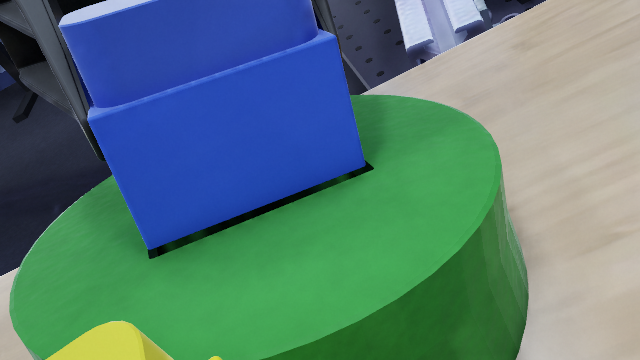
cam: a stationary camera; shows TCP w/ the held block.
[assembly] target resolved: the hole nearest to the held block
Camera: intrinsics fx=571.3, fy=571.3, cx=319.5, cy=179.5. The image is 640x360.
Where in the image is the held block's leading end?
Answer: [249, 184]
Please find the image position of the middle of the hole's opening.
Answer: [252, 189]
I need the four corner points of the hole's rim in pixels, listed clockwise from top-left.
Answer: [141, 207], [333, 133], [375, 168], [148, 260]
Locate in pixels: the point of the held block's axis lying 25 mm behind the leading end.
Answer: [222, 107]
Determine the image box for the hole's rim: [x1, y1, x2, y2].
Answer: [141, 133, 375, 260]
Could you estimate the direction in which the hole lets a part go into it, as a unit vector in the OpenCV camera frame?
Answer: [0.25, 0.86, 0.45]
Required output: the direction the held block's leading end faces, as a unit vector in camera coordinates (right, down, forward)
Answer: [0.24, 0.85, 0.46]
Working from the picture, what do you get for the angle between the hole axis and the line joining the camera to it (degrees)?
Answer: 65
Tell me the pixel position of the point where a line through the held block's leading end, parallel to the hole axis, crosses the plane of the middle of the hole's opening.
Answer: [251, 192]
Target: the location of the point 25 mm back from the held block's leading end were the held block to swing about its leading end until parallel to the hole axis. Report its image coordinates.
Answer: [221, 106]
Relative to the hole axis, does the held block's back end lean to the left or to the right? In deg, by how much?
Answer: 1° right
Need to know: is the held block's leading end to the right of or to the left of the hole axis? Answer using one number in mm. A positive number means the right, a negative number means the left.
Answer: -0.6
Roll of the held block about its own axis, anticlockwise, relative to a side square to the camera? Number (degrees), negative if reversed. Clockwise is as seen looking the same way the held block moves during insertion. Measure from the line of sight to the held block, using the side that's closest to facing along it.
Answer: +5
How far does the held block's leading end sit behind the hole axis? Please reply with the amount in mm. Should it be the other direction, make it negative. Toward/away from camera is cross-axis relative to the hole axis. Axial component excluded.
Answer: -1.7
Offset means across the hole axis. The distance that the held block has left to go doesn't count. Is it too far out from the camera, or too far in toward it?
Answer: Too far in toward the camera, 1.7 mm.
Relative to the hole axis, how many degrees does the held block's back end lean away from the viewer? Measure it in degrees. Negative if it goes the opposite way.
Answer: -1
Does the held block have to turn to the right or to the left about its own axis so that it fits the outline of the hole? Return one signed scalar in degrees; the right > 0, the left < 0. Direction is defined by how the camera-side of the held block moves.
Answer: 0
